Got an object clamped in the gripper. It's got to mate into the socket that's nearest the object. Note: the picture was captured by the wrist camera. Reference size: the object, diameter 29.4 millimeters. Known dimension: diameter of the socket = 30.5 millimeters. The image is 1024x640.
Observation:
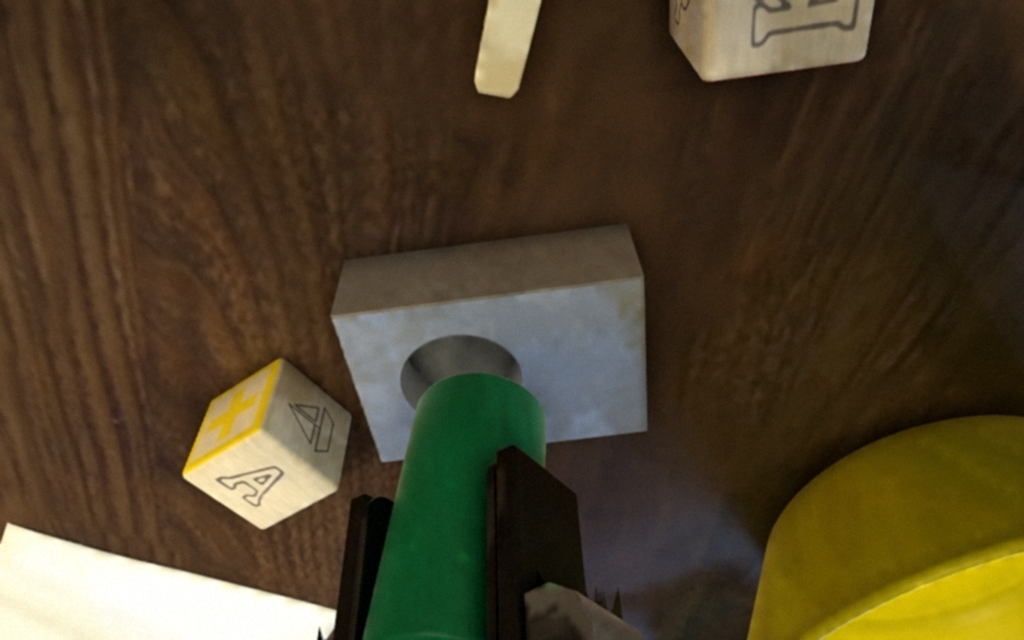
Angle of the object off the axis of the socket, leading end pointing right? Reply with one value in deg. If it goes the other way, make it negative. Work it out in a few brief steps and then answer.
Leading end at (481, 418)
50 mm back along its center line: (453, 630)
If it were straight, that would be at (483, 627)
The difference has a component of 30.5 px left
At about 5.86 px/mm, that's 30.5 / 5.86 = 5.2 mm
Its rear end leans asin(5.2 / 50) = 6° that way, so its leading end points right
Answer: 6
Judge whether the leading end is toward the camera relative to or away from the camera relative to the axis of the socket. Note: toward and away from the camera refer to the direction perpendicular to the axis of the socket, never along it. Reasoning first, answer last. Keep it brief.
Leading end at (481, 418), socket at (461, 382)
Gap along the axis ≈ 19.4 mm
Pushed straight in, it lands at (480, 362)
Its miss has a component of 20.1 px toward the camera
Scale that way ≈ 3.04 px/mm
Offset = 20.1 / 3.04 = 6.6 mm
Answer: Toward
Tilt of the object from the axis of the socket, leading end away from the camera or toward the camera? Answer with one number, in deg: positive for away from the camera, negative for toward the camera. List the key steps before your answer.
If it were straight, the object would be seen about 45° from end-on
It's seen about 46° from end-on
Its rear end leans 46 - 45 = 1° away from the camera, so its leading end points toward the camera
Answer: -1
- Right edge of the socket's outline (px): (522, 382)
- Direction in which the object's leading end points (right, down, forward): [0.06, -0.62, 0.78]
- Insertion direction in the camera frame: [-0.04, -0.61, 0.79]
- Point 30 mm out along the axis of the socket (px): (459, 475)
